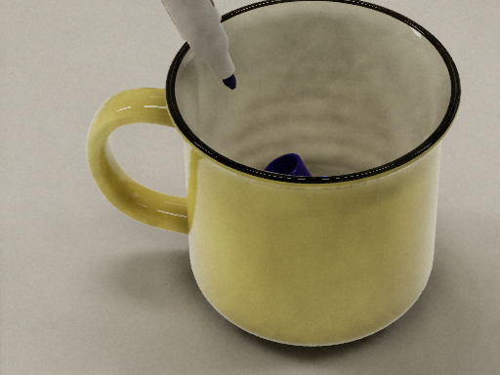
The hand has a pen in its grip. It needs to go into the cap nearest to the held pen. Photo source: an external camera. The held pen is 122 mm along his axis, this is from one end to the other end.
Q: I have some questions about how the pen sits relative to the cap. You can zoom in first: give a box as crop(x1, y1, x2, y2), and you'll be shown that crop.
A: crop(150, 0, 370, 220)
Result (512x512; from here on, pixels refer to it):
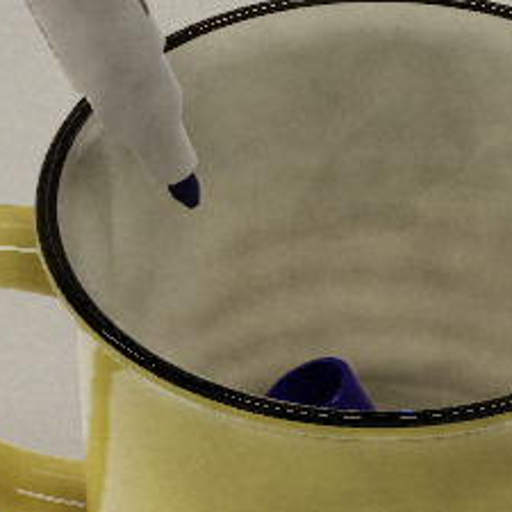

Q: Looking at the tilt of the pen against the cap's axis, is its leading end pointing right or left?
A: left

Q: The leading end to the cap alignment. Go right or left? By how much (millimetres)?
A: 1.7 mm left

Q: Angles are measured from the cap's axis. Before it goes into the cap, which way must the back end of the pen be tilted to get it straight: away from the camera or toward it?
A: The back end must be tilted 8° away from the camera.

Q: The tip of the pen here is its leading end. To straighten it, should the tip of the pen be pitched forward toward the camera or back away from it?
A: The tip should be pitched forward toward the camera.

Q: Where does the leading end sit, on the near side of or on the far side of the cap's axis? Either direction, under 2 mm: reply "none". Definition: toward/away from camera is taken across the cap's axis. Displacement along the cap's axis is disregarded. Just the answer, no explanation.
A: far side

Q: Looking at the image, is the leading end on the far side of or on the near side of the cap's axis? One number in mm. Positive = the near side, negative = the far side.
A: -2.8
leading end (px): (194, 206)
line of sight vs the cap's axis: 60°
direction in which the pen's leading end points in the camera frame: [0.38, 0.68, 0.62]
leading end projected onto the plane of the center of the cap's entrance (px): (308, 377)
